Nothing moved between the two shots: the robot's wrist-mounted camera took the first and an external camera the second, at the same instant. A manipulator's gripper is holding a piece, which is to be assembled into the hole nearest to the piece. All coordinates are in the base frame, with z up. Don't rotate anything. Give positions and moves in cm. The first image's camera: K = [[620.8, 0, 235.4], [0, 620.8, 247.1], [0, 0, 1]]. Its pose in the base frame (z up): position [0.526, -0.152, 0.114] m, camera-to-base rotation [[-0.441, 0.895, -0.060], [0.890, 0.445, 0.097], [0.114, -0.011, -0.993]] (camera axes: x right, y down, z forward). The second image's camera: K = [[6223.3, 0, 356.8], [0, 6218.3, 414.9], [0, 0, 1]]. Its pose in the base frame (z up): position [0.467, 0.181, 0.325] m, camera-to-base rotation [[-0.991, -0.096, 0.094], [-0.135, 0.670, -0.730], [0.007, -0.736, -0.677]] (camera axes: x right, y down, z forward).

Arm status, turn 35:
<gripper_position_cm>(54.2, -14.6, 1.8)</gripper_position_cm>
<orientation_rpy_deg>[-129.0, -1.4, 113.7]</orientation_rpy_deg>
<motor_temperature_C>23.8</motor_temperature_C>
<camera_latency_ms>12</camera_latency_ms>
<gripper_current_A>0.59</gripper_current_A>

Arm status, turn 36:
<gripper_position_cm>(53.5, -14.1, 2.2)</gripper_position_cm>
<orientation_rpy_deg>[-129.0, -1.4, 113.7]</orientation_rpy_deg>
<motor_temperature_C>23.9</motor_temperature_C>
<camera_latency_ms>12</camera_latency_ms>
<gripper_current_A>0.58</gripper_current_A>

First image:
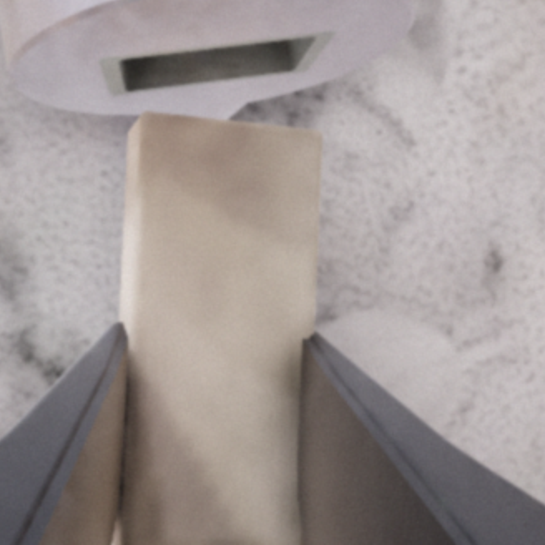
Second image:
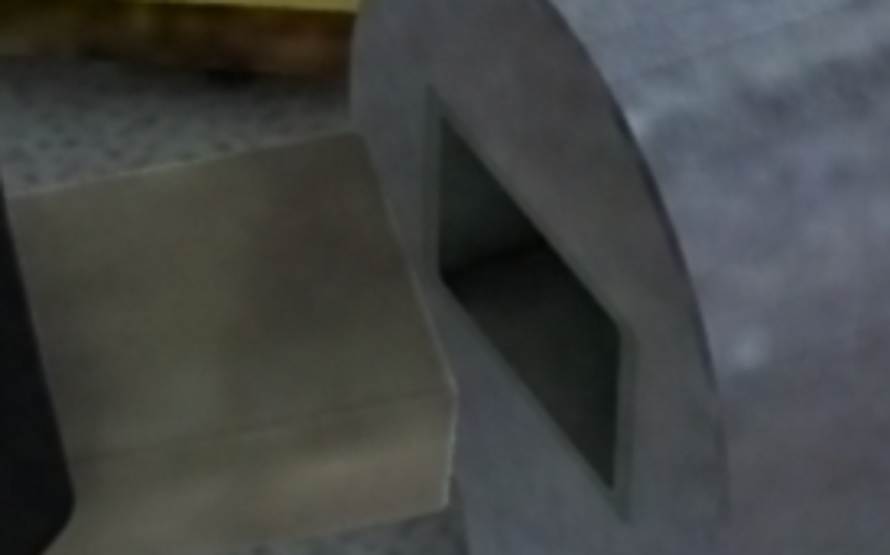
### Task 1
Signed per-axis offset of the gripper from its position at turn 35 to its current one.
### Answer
(-0.7, 0.5, 0.4)
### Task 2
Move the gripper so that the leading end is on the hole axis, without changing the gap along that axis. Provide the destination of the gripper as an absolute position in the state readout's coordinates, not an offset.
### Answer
(53.5, -14.1, 2.0)
